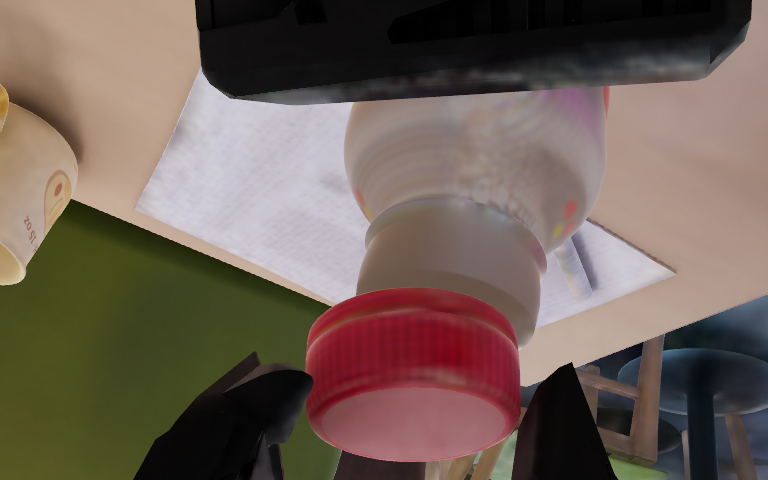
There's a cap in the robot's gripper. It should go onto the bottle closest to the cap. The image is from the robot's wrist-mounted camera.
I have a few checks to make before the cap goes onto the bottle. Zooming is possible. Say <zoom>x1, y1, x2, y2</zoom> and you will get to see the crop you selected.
<zoom>280, 120, 640, 480</zoom>
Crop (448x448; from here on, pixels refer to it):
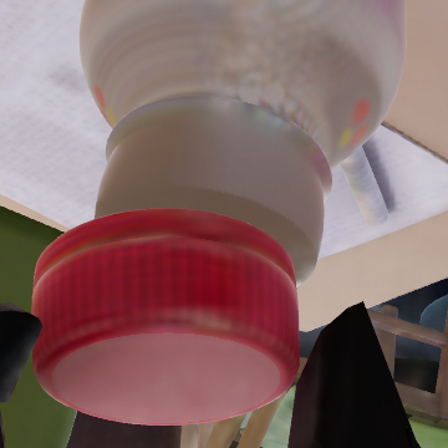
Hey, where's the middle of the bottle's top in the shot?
(202, 248)
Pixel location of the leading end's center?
(163, 278)
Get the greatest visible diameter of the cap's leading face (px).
259 px
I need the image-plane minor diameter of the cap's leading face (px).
128 px
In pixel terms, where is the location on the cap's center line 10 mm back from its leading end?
(164, 335)
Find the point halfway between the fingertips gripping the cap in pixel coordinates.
(165, 321)
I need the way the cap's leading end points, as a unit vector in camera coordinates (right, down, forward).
[0.01, -0.79, 0.61]
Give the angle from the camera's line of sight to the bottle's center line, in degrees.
62.4 deg
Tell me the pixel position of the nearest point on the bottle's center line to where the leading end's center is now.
(195, 287)
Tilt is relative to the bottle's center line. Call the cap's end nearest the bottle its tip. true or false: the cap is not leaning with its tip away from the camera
false
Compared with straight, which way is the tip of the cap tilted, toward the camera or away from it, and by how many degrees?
Away from the camera, 4.3°
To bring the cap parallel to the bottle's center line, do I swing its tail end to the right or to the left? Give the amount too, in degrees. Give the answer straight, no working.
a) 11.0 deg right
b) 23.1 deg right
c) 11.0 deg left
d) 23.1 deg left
c
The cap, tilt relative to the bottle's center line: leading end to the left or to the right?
Left
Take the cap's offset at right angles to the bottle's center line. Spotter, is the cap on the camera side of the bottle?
Yes
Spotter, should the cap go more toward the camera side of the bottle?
No
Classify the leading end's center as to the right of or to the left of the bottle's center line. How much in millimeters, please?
Left, 5.3 mm
